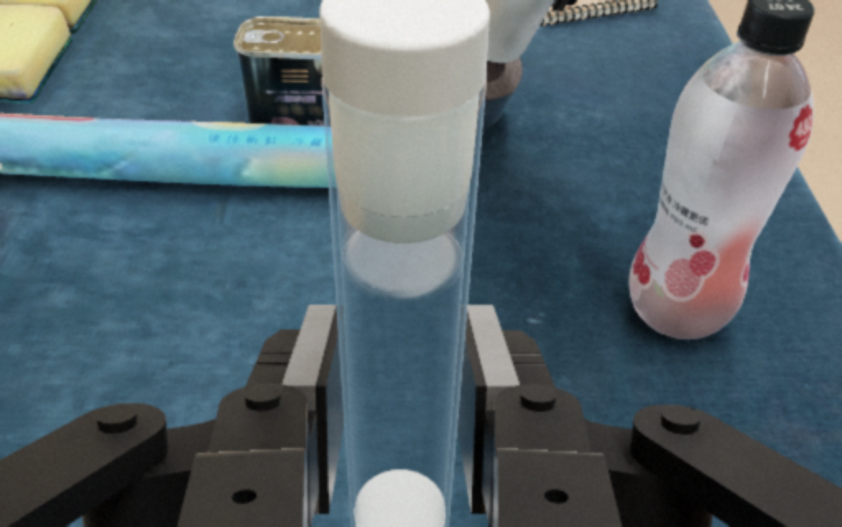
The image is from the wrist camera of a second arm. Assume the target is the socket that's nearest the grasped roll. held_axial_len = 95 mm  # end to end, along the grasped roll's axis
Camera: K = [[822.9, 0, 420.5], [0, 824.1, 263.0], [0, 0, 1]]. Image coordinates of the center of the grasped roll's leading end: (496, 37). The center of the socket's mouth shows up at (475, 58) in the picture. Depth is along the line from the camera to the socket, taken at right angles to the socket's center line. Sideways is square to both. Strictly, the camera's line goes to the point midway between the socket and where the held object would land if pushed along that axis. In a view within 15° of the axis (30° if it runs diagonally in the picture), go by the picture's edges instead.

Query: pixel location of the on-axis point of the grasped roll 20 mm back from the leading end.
(505, 21)
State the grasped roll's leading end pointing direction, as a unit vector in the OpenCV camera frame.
[-0.23, 0.33, 0.92]
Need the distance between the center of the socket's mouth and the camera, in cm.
66.8 cm
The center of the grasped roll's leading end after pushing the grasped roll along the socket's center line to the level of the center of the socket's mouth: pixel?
(483, 62)
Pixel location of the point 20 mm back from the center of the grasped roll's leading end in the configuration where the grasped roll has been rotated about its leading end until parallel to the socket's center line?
(506, 18)
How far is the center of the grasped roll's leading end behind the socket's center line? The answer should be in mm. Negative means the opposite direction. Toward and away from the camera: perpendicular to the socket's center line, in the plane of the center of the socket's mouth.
-0.2
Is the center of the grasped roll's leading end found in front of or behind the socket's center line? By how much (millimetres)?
0.2 mm in front
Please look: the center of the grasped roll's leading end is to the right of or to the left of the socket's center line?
Right
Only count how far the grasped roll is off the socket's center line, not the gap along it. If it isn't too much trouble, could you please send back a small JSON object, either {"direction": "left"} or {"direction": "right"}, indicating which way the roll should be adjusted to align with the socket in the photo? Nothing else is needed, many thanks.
{"direction": "left"}
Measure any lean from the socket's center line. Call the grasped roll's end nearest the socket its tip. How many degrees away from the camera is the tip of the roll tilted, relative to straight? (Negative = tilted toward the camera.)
7°
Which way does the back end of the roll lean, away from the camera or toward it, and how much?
Toward the camera, 7 degrees.
